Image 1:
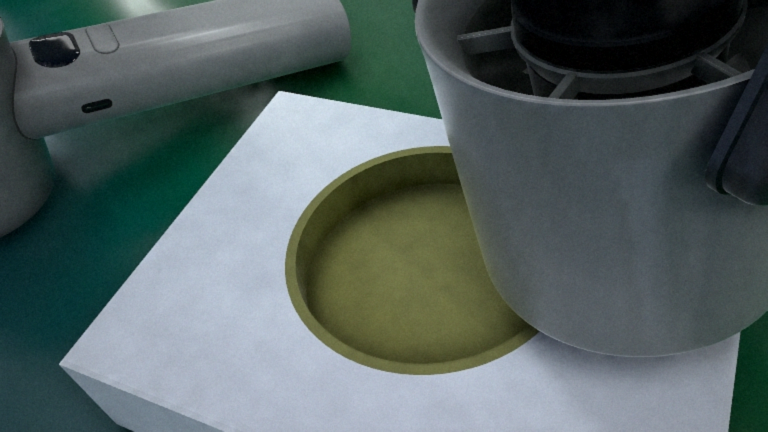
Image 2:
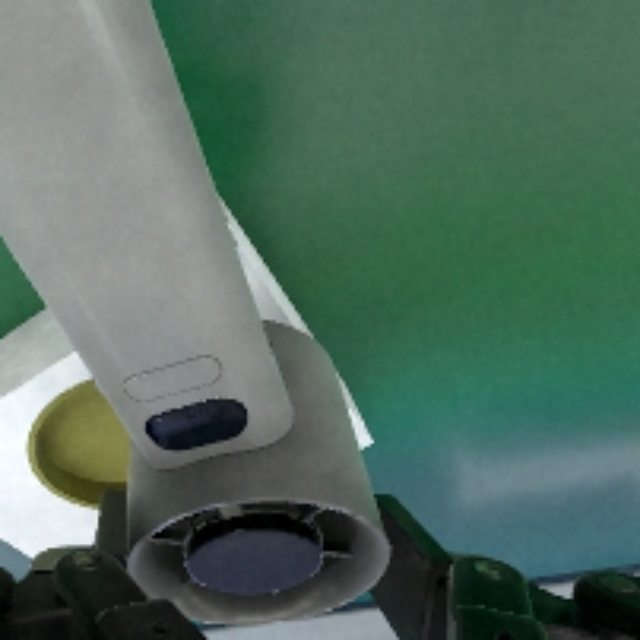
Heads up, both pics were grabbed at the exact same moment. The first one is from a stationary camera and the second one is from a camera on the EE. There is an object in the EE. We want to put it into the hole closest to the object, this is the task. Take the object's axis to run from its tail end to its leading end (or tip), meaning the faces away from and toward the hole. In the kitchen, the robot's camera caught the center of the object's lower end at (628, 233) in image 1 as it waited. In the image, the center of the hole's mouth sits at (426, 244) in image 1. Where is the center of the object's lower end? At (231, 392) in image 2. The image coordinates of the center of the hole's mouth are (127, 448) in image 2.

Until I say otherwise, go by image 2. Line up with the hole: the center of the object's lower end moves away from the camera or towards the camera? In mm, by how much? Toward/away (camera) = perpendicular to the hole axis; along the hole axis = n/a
away, 22.5 mm
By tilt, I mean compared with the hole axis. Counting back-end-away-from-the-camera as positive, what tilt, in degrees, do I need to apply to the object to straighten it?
-4 degrees
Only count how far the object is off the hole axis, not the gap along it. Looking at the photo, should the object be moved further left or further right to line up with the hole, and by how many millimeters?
Further left, 32.8 mm
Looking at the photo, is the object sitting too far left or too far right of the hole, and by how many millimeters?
Too far right, 32.8 mm
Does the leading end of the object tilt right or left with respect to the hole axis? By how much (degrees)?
right, 7 degrees
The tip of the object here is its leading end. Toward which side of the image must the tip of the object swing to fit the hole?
Left
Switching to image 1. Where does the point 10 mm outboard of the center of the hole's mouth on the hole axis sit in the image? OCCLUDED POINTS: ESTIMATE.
(422, 213)
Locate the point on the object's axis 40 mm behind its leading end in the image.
(623, 56)
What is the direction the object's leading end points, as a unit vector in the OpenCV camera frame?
[0.26, 0.68, 0.69]
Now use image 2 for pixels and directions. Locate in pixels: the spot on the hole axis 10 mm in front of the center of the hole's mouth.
(131, 472)
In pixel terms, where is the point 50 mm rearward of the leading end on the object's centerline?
(252, 555)
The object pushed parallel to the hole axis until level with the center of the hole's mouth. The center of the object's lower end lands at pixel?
(225, 371)
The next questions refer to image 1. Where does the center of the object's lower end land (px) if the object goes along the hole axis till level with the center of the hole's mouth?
(622, 262)
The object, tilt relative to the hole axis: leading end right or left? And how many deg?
right, 8 degrees
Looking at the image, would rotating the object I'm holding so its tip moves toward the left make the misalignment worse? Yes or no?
No
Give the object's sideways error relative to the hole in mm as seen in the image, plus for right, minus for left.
+39.6 mm
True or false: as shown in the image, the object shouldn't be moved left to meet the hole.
False
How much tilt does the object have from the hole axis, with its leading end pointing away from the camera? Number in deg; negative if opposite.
-1
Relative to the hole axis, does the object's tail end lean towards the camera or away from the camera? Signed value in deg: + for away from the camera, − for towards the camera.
+1
